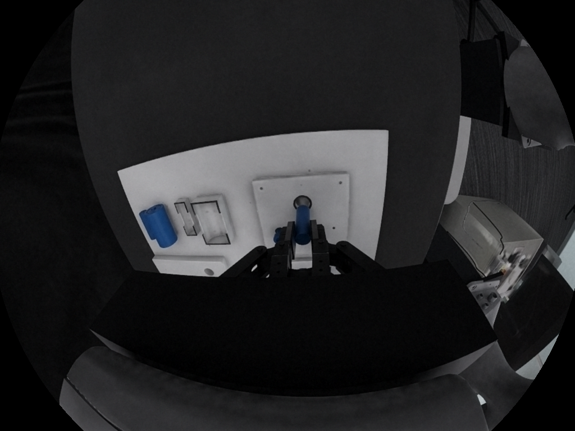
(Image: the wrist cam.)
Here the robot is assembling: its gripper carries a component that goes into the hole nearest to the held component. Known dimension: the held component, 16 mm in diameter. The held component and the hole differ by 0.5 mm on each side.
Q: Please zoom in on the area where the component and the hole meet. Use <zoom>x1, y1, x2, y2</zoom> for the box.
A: <zoom>250, 180, 350, 280</zoom>
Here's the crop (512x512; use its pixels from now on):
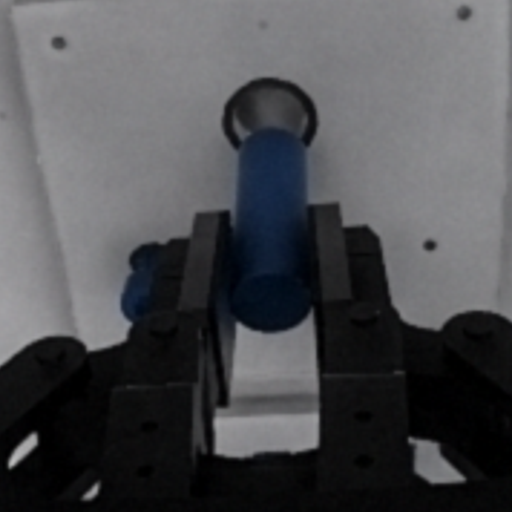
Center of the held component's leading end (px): (272,156)
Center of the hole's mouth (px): (269,121)
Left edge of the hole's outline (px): (232,121)
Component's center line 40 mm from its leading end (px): (270,270)
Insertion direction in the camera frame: [0.07, -0.51, 0.86]
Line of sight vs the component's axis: 34°
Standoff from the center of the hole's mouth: 0.007 m
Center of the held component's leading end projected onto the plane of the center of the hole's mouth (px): (272,141)
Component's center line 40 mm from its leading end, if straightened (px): (271,258)
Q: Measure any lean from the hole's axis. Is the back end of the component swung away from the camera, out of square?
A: Yes
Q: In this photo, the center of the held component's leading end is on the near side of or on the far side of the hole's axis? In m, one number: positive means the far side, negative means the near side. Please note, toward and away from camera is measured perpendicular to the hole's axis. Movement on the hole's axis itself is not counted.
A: +0.005
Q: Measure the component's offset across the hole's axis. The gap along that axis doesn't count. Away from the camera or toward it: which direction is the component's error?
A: Away from the camera.
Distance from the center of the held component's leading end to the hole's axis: 0.005 m
